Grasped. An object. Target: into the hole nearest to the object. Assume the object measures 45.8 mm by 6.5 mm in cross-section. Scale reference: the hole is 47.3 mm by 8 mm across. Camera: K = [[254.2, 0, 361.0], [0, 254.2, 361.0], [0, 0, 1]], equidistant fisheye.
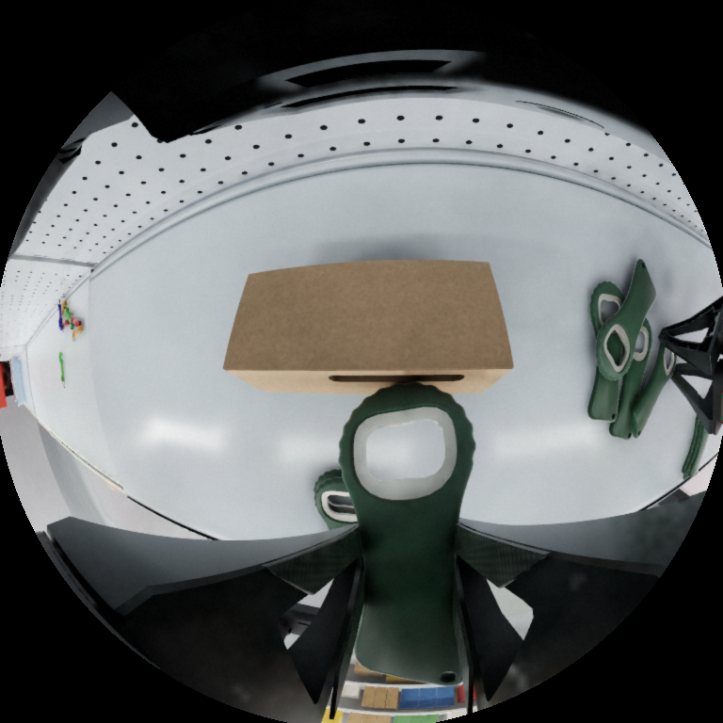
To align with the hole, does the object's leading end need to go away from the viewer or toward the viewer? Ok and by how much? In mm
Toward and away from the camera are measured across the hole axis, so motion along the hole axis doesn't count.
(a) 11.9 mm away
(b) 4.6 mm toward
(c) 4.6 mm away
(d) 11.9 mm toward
b

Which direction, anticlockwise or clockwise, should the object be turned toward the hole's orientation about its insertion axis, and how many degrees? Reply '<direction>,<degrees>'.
clockwise,15.8
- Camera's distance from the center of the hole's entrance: 8.7 cm

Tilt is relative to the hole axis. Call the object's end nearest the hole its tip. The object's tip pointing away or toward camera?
away

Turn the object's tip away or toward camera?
toward
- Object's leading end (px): [397, 384]
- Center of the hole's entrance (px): [396, 378]

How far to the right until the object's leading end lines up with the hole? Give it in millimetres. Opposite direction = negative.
-0.3
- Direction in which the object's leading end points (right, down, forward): [-0.03, -0.84, 0.55]

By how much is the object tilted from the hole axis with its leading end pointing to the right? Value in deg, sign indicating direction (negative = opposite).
-5.6

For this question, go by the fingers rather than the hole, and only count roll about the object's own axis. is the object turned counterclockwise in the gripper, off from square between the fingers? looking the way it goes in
yes

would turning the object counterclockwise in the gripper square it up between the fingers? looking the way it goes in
no
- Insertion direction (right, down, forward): [0.04, -0.94, 0.35]
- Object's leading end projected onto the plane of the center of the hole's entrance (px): [397, 382]
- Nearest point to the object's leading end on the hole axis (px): [396, 380]
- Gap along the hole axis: 0.6 mm
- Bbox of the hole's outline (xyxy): [328, 374, 463, 381]
